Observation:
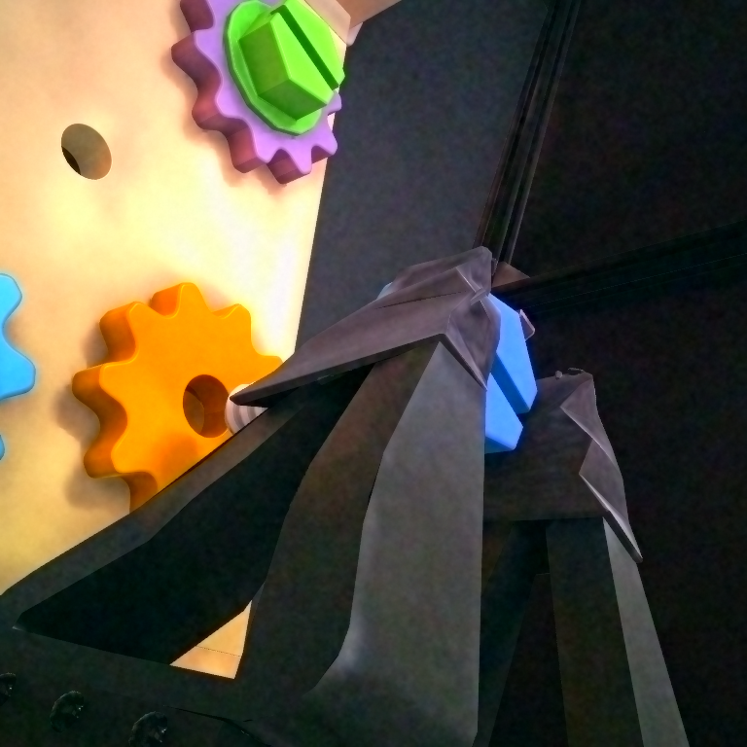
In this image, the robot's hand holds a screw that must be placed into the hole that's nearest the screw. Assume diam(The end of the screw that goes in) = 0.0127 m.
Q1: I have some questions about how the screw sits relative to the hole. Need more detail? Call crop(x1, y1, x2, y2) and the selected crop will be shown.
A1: crop(140, 350, 290, 500)
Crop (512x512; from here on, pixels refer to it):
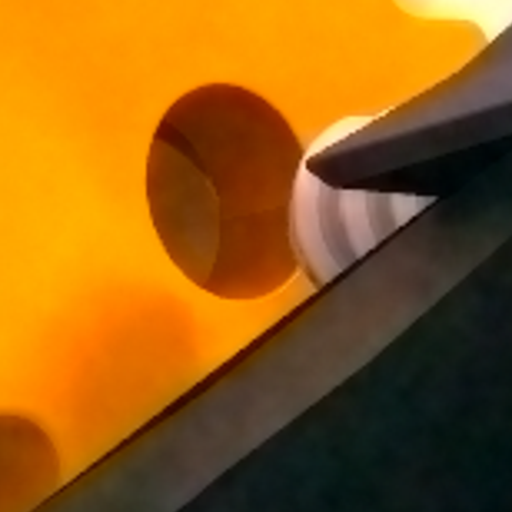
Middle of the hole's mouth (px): (233, 191)
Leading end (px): (348, 209)
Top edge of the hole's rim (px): (209, 84)
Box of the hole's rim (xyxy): [147, 85, 314, 299]
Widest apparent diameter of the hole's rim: 218 px
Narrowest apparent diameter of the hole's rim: 163 px
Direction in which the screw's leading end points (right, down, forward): [-0.77, 0.16, 0.62]
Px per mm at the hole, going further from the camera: 12.1
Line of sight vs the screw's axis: 42.7°
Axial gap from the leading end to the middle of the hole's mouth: 12.2 mm
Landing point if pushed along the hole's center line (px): (210, 239)

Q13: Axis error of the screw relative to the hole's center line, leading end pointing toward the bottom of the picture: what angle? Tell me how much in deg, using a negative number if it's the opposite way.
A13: -0.9

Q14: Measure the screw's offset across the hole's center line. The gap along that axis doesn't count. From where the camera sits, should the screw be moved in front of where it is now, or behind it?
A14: behind

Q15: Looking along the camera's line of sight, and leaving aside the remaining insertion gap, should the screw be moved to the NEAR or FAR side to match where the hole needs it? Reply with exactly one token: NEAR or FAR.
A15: FAR

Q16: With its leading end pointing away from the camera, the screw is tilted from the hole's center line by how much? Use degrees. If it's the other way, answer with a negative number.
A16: 1.7
